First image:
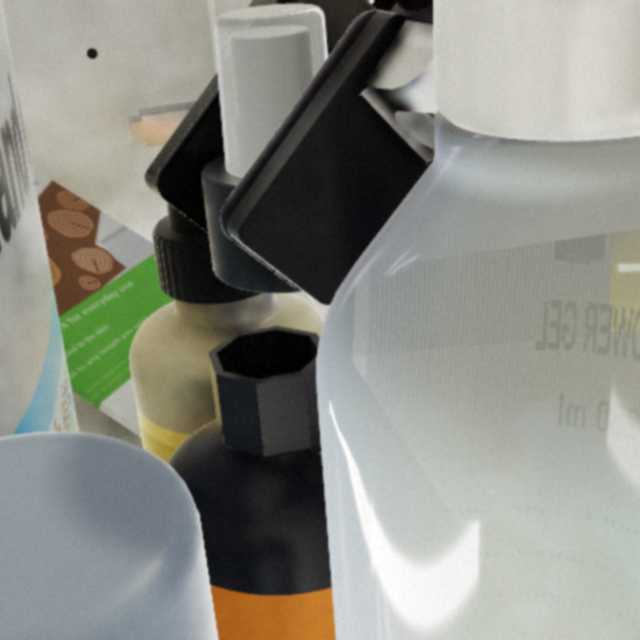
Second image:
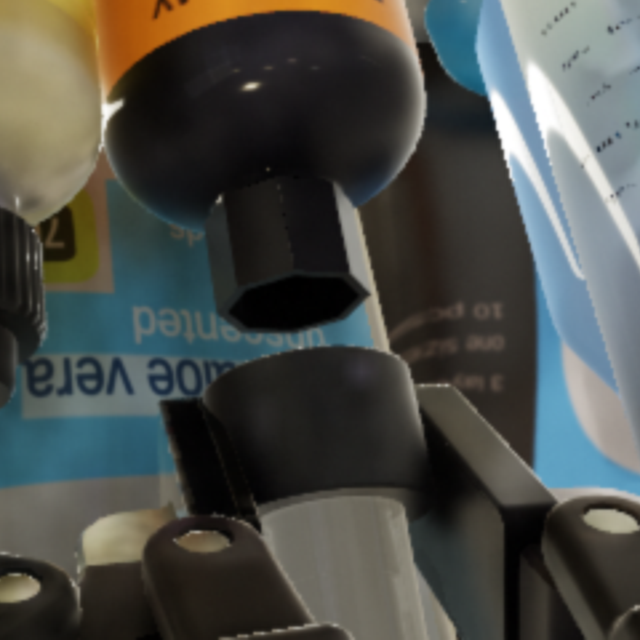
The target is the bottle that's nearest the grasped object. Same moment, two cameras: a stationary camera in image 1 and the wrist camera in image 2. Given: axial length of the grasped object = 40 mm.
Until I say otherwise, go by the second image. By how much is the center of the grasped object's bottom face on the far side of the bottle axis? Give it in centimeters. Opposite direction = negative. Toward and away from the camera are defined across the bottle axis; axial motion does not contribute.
-0.7
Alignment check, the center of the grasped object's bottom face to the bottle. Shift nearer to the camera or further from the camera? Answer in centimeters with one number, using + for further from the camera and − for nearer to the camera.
0.7
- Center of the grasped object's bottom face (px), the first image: (289, 262)
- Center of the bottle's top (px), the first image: (267, 352)
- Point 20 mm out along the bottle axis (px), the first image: (256, 242)
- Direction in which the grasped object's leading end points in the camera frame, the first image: [0.10, 0.89, 0.44]
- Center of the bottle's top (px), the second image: (293, 304)
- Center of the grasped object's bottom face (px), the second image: (304, 384)
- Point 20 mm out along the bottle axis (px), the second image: (318, 444)
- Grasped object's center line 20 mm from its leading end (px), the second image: (332, 542)
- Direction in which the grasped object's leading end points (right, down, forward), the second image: [-0.08, -0.87, 0.49]
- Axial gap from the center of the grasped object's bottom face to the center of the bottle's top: 1.4 cm
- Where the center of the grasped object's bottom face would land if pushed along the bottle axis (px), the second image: (286, 283)
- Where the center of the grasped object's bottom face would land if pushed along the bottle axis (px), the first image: (295, 338)
